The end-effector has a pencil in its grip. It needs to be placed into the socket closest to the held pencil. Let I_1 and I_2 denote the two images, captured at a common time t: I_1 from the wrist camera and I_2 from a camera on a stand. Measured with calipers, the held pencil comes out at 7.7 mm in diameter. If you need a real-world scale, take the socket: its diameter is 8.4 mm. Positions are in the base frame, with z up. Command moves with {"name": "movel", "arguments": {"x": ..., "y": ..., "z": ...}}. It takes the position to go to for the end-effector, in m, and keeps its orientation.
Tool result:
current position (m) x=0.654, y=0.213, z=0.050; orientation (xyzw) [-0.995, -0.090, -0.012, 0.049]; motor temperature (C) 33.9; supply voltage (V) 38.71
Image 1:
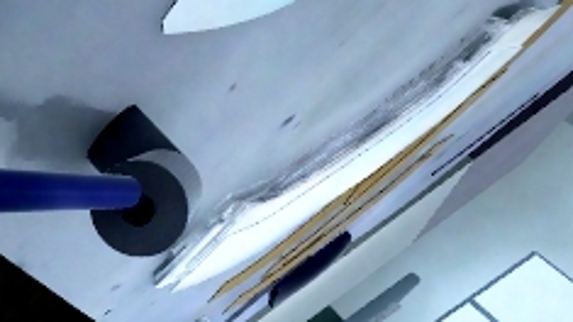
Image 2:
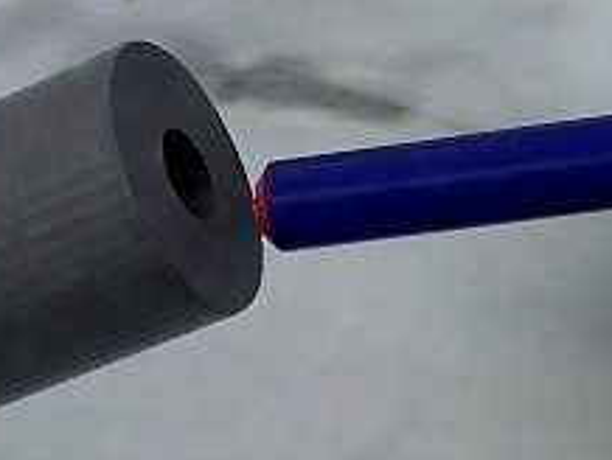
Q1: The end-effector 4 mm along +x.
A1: {"name": "movel", "arguments": {"x": 0.658, "y": 0.213, "z": 0.050}}
